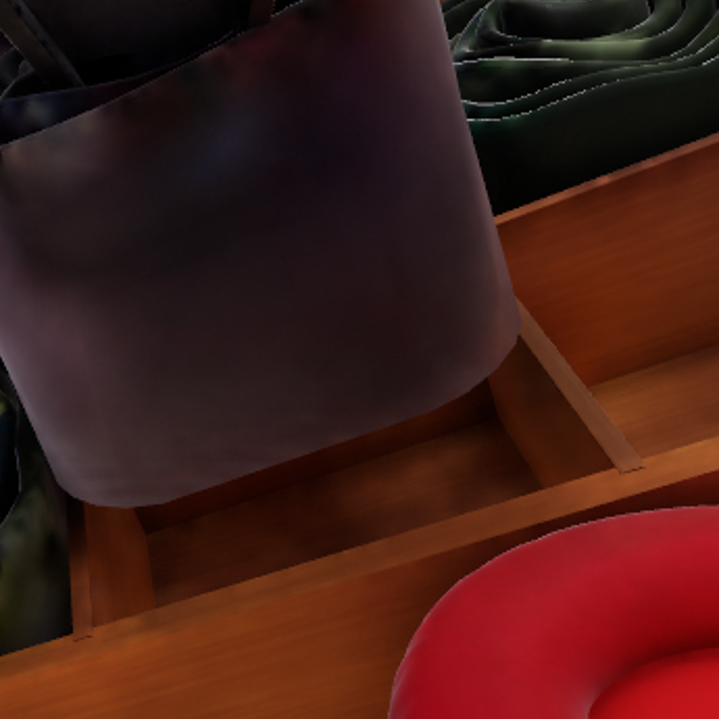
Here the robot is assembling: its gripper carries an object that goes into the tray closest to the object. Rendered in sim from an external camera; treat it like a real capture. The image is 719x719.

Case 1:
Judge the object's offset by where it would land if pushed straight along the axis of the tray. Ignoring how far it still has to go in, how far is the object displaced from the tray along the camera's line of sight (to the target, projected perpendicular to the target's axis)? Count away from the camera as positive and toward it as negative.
+8.0 mm

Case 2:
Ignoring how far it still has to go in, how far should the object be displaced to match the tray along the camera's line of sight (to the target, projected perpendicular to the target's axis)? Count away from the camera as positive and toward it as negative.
-8.0 mm

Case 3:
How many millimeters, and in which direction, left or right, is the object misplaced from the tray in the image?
1.2 mm, left

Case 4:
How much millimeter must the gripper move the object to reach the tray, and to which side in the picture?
1.2 mm to the right

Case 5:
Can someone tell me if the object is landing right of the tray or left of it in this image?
It's landing left of it.
